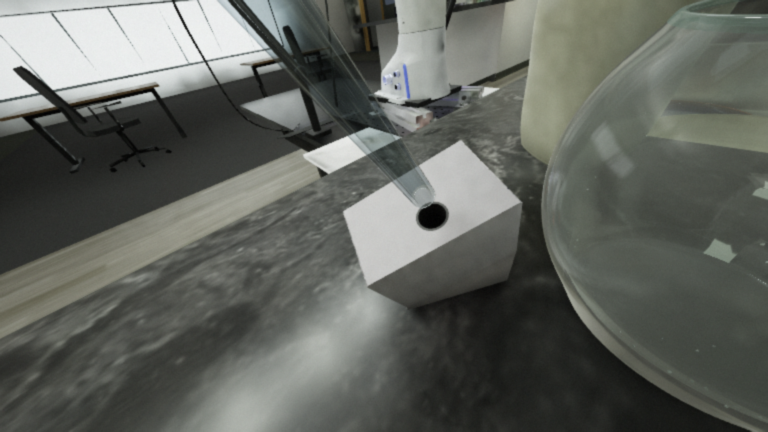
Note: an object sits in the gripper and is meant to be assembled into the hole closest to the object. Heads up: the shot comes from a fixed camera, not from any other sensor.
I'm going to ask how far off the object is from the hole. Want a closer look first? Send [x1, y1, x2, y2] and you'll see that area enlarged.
[360, 130, 500, 270]
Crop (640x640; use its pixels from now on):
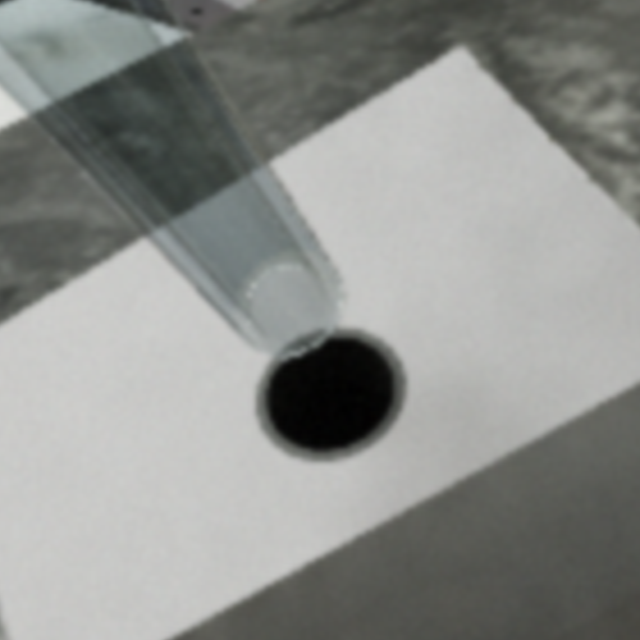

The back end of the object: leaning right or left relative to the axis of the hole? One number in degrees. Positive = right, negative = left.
-5.0

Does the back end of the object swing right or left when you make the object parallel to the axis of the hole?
right

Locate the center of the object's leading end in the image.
[289, 304]

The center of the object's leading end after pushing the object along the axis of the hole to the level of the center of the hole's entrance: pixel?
[332, 390]

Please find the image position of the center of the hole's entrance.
[328, 392]

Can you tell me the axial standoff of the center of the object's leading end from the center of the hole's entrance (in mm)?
12 mm

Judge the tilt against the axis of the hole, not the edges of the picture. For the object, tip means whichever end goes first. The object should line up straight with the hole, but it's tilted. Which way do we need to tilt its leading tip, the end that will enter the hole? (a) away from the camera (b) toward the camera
b

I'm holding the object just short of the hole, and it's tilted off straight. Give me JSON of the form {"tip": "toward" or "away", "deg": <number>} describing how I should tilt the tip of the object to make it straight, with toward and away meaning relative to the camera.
{"tip": "toward", "deg": 10.7}

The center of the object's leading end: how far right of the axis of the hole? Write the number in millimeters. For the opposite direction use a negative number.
0

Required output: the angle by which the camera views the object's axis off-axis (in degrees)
26.1 degrees

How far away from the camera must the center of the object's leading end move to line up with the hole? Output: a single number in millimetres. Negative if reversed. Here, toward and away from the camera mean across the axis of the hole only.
0

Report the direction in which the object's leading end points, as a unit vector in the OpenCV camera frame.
[0.42, 0.28, 0.87]

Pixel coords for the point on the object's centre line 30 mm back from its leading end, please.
[100, 63]

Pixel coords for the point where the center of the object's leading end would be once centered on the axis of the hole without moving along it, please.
[285, 307]

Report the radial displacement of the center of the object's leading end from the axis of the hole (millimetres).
0 mm
